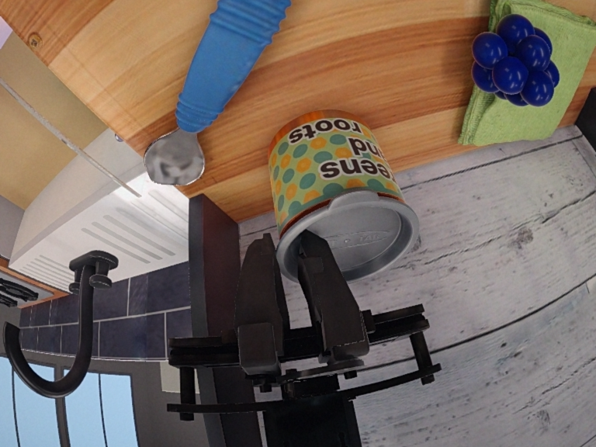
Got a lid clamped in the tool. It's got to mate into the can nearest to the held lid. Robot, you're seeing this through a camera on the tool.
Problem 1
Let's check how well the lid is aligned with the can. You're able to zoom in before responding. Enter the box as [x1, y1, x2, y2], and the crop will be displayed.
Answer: [210, 100, 460, 350]
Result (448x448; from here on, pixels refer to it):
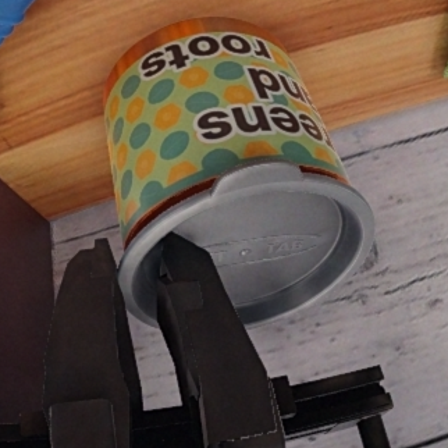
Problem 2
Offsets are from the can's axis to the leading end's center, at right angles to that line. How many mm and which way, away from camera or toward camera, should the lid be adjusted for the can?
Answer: 4 mm away from the camera.
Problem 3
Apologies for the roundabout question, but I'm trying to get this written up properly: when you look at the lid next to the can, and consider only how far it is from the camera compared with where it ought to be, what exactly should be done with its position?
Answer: Move it farther from the camera
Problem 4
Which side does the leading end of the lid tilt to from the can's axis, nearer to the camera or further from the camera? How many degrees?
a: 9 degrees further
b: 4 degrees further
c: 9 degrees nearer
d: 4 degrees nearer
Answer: a
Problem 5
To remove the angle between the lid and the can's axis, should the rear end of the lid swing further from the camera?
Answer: Yes
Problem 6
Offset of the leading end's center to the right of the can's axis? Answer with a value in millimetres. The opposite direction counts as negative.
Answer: 0
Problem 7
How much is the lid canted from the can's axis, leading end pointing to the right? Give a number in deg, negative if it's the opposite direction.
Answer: -2
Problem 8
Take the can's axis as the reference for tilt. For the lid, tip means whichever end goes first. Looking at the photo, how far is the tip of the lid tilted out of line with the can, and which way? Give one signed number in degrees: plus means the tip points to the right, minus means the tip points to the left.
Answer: -2°
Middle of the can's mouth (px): [242, 237]
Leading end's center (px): [244, 251]
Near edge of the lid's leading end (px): [225, 183]
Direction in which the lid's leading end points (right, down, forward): [-0.14, -0.76, 0.63]
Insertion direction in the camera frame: [-0.15, -0.86, 0.49]
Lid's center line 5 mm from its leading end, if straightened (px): [249, 269]
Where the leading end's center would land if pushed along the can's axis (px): [239, 231]
